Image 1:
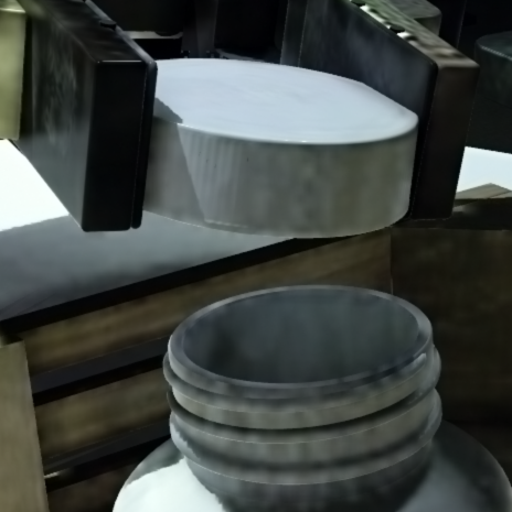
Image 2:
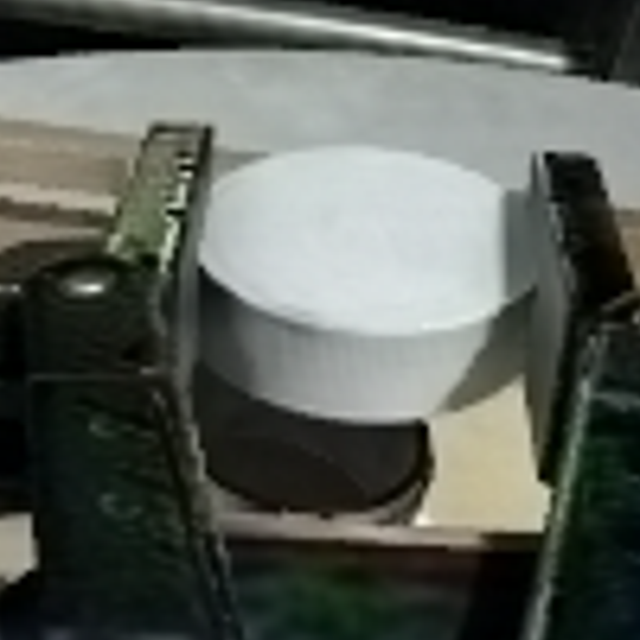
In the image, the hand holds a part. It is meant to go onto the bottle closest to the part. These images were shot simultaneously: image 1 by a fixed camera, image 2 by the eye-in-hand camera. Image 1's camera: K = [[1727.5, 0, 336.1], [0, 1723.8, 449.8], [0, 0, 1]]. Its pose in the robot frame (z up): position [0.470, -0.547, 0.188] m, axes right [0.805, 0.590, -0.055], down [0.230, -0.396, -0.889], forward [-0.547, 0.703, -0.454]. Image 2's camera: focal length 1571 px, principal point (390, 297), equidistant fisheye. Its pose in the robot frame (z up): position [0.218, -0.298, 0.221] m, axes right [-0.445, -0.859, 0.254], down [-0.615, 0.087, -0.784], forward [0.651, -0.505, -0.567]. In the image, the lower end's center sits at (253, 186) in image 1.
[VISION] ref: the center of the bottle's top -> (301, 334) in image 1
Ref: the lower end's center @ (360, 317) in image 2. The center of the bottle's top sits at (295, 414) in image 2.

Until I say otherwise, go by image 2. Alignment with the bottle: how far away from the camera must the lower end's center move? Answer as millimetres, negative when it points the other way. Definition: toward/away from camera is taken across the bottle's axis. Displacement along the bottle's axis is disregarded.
4
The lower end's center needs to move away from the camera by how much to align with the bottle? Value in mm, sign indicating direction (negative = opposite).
4
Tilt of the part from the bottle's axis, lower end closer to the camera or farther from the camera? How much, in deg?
1.2° closer
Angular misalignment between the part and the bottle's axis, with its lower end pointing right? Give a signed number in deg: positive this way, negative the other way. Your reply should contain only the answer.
10.4
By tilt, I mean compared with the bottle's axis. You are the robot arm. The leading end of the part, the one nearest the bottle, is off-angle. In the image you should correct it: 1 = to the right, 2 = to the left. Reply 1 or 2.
2
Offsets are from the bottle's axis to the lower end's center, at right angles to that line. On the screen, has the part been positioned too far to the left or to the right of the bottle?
It has been positioned too far to the right.
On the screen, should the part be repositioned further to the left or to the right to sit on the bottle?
It should be repositioned further to the left.
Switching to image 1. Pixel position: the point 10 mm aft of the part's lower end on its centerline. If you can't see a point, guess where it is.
(261, 110)
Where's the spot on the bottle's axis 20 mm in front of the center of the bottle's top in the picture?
(291, 188)
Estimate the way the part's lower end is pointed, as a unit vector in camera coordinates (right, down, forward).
[-0.12, 0.90, 0.42]
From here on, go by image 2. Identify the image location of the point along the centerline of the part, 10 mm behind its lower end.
(366, 242)
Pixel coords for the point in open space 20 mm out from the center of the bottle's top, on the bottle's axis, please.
(333, 287)
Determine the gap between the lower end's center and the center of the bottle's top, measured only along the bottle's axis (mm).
20
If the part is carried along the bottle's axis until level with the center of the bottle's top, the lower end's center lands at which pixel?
(320, 443)
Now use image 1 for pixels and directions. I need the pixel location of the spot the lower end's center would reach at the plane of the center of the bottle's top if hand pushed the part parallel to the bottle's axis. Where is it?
(265, 328)
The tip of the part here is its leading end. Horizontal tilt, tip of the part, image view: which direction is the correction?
Right
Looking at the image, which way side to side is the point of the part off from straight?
Left
